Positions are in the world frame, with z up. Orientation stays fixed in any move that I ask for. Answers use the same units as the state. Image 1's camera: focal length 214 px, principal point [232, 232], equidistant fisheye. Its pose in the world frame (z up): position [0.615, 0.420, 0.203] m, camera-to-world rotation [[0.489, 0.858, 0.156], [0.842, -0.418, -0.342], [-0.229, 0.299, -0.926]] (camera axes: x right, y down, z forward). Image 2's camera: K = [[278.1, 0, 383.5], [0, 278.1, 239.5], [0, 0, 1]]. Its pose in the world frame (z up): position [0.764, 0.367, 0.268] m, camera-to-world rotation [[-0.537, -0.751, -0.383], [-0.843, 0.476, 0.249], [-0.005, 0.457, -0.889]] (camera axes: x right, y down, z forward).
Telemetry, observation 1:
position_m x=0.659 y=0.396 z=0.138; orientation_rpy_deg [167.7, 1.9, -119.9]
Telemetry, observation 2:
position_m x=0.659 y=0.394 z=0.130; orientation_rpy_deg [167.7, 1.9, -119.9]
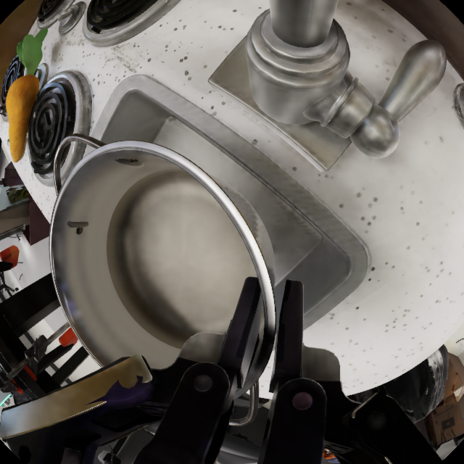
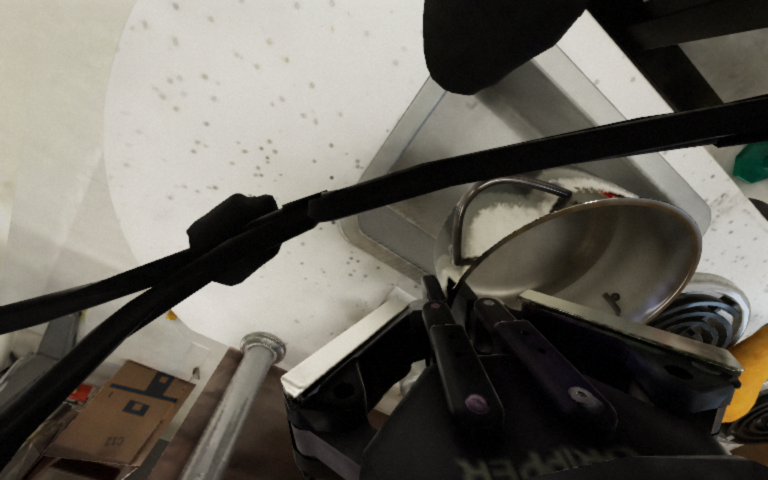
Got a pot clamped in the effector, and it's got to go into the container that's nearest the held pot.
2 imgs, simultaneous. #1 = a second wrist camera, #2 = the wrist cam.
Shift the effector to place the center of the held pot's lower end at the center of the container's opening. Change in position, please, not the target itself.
x=-0.011 y=-0.014 z=-0.024
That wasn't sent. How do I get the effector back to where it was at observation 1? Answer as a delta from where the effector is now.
x=0.000 y=0.002 z=0.008
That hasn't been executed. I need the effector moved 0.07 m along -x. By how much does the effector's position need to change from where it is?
x=-0.070 y=0.000 z=0.000
